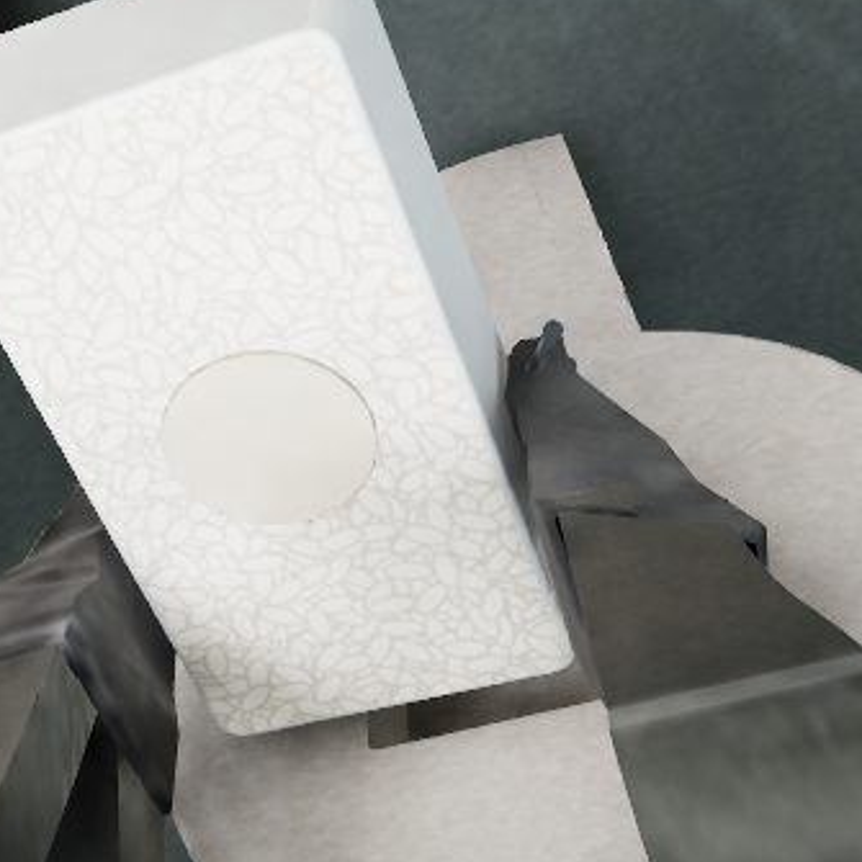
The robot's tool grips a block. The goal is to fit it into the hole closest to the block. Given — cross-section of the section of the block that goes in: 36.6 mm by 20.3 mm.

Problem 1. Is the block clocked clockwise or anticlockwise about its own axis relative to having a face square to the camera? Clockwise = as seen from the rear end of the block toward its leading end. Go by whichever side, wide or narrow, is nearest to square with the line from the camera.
Clockwise
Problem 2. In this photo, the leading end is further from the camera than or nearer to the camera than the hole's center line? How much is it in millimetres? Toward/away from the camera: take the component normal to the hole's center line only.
4 mm further
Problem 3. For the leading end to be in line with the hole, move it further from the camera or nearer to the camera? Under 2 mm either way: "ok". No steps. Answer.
Nearer
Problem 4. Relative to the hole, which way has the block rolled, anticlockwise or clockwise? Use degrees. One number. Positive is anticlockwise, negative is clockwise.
-1.4
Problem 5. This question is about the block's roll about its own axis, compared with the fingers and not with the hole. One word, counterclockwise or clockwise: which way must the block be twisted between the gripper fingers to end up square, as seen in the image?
counterclockwise
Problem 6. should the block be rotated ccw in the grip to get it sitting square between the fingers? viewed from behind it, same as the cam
yes
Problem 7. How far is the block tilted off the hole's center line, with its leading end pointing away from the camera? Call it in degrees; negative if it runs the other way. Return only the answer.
-4.7
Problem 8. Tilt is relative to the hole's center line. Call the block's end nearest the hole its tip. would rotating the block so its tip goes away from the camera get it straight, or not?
yes
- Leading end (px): (400, 636)
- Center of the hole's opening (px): (550, 622)
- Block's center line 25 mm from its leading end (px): (316, 451)
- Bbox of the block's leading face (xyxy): [228, 530, 579, 743]
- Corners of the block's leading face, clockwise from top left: (244, 605), (570, 530), (579, 670), (228, 743)
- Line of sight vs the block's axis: 49.5°
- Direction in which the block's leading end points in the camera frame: [0.38, 0.72, 0.58]
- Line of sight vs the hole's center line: 43.5°
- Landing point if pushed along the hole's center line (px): (411, 657)
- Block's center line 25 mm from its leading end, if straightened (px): (315, 466)
